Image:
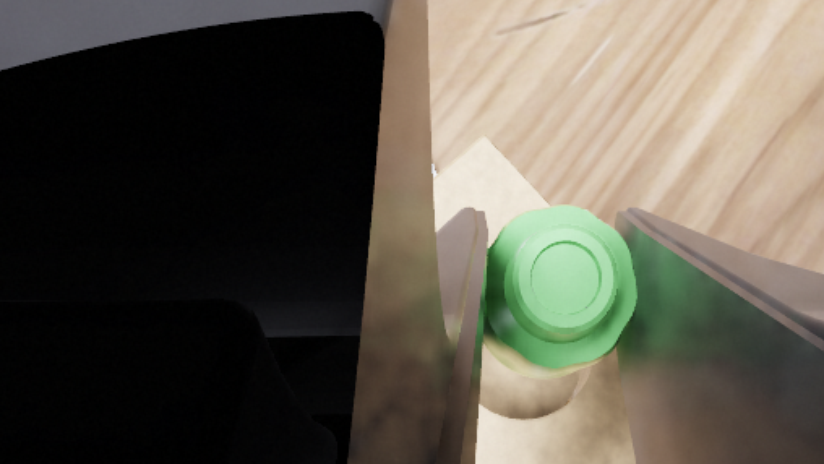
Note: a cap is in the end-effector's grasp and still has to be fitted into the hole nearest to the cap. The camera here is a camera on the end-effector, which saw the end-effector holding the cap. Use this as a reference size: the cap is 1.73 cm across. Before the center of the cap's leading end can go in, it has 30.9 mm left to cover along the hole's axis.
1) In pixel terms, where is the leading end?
[544, 302]
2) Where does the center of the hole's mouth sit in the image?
[524, 341]
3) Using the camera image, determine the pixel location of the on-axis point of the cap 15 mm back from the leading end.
[555, 289]
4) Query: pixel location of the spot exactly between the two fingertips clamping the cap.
[540, 237]
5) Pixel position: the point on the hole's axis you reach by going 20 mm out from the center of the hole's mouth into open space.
[537, 318]
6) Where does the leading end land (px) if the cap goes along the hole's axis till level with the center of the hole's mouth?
[522, 341]
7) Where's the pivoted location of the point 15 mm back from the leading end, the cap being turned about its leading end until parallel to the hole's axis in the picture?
[558, 277]
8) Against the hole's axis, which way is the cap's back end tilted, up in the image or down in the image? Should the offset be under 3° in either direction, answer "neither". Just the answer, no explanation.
down
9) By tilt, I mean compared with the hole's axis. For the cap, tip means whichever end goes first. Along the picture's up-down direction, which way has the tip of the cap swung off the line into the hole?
Upward
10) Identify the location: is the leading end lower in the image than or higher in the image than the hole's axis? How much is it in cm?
0.0 cm
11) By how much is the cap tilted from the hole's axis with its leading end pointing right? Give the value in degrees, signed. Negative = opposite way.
1.3
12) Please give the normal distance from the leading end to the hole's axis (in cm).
0.0
